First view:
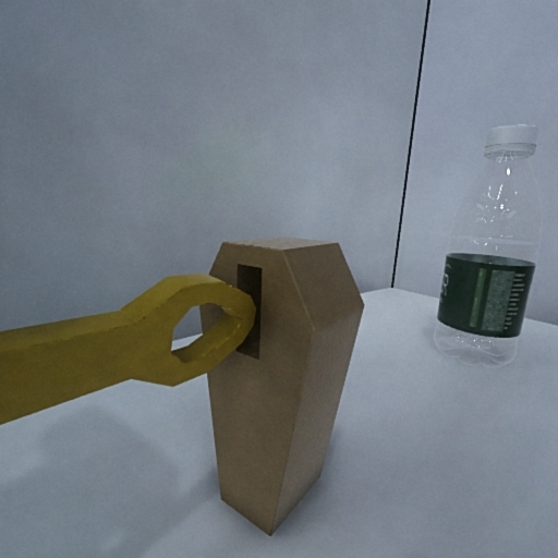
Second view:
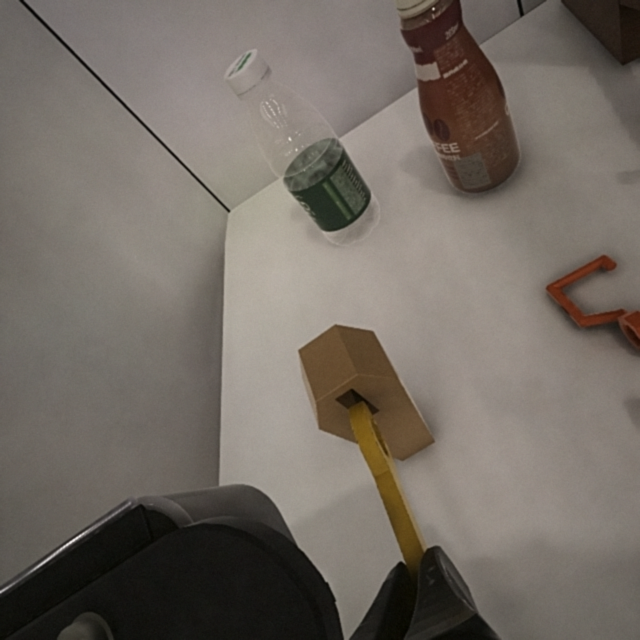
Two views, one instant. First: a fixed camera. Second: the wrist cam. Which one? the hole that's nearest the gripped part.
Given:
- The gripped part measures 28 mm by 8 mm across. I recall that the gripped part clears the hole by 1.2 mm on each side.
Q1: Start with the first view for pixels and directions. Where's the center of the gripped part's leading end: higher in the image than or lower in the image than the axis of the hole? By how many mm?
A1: 0.1 mm lower
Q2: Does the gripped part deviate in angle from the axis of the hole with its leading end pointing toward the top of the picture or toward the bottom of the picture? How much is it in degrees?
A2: 3 degrees down
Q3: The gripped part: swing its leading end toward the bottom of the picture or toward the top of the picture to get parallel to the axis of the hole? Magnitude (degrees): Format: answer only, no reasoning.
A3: 3 degrees up
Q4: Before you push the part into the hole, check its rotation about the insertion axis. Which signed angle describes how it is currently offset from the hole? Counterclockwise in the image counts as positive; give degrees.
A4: -9°
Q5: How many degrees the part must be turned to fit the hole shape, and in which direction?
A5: 9° counterclockwise
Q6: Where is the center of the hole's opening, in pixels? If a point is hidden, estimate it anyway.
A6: [248, 311]
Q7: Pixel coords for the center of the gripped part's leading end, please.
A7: [246, 312]
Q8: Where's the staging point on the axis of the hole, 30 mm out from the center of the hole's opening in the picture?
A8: [169, 338]
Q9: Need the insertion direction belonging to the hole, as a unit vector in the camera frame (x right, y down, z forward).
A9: [0.60, -0.14, 0.79]
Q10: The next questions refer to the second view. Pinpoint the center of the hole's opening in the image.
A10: [358, 405]
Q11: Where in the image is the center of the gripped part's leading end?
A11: [358, 406]
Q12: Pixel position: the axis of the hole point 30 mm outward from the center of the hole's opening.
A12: [379, 457]
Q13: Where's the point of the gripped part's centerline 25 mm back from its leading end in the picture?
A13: [374, 448]
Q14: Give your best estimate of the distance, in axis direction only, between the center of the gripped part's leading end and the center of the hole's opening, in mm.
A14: 0.8
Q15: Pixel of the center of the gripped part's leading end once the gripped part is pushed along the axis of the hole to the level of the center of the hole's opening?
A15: [357, 405]
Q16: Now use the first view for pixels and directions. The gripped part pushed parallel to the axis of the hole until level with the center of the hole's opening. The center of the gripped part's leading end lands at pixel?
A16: [247, 312]
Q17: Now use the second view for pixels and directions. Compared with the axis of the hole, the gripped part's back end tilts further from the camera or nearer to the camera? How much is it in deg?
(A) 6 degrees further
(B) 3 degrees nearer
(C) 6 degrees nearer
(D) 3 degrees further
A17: B
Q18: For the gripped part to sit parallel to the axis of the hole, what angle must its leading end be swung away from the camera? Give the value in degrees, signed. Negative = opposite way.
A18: -3
